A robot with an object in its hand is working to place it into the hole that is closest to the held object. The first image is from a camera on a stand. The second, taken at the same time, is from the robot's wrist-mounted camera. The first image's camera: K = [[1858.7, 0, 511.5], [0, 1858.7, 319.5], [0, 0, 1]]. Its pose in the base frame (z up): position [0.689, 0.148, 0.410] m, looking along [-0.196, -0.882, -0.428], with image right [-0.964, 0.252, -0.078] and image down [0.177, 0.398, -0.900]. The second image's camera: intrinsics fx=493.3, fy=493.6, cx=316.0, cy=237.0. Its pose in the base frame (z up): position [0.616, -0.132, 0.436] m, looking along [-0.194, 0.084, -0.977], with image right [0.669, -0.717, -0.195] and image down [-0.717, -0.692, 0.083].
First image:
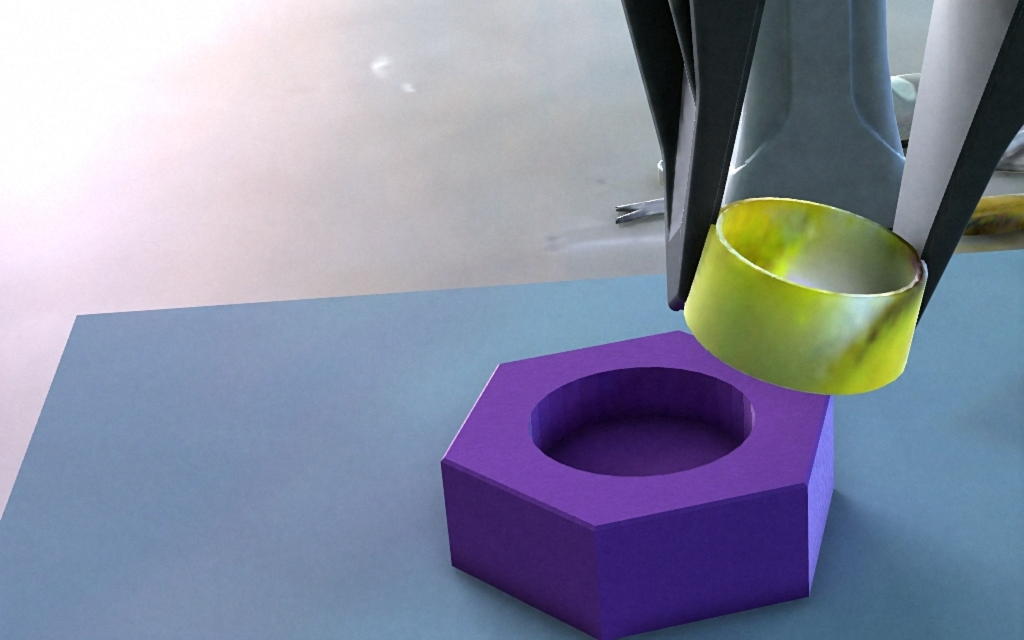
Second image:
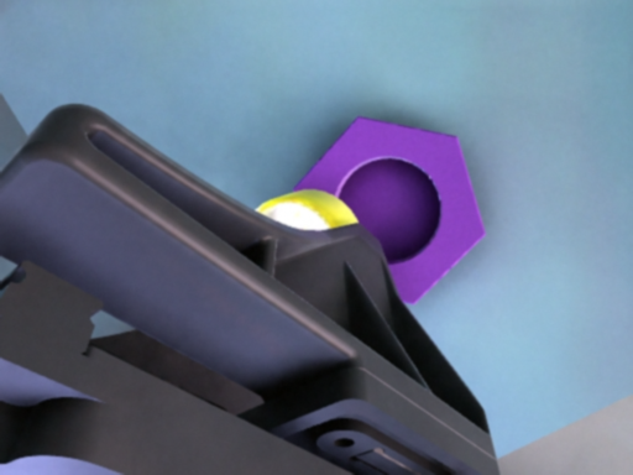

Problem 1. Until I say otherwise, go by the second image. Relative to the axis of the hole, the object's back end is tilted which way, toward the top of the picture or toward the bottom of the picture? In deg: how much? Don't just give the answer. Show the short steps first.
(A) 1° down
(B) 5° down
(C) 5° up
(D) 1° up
Leading end at (313, 244)
10 mm back along its center line: (300, 249)
If it were straight, that would be at (307, 247)
The difference has a component of 2.8 px toward the bottom of the picture
At about 3.0 px/mm, that's 2.8 / 3.0 = 0.9 mm
Its back end leans asin(0.9 / 10) = 5° that way, so its leading end points toward the top of the picture
So: B
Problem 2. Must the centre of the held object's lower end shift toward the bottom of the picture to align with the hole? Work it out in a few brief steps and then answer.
Leading end at (313, 244), hole at (386, 210)
Gap along the axis ≈ 15.5 mm
Pushed straight in, it lands at (321, 240)
Its miss has a component of 30.2 px toward the bottom of the picture
Scale that way ≈ 2.66 px/mm
Offset = 30.2 / 2.66 = 11.4 mm
So: No
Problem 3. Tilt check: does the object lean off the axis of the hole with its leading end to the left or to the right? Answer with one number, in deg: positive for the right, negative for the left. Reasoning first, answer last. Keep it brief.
Leading end at (313, 244)
10 mm back along its center line: (300, 249)
If it were straight, that would be at (307, 247)
The difference has a component of 6.9 px to the left
At about 2.95 px/mm, that's 6.9 / 2.95 = 2.3 mm
Its back end leans asin(2.3 / 10) = 13° that way, so its leading end points to the right
So: 13
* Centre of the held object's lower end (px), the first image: (793, 338)
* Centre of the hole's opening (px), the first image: (641, 418)
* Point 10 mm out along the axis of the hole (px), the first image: (638, 368)
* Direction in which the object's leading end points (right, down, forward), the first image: [-0.17, 0.87, 0.47]
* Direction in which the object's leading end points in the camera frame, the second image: [0.42, -0.17, 0.89]
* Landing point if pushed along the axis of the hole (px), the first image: (794, 417)
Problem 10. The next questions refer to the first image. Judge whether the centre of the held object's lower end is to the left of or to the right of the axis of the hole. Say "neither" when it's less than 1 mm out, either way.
Right
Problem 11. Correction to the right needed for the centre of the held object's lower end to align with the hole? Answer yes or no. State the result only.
No
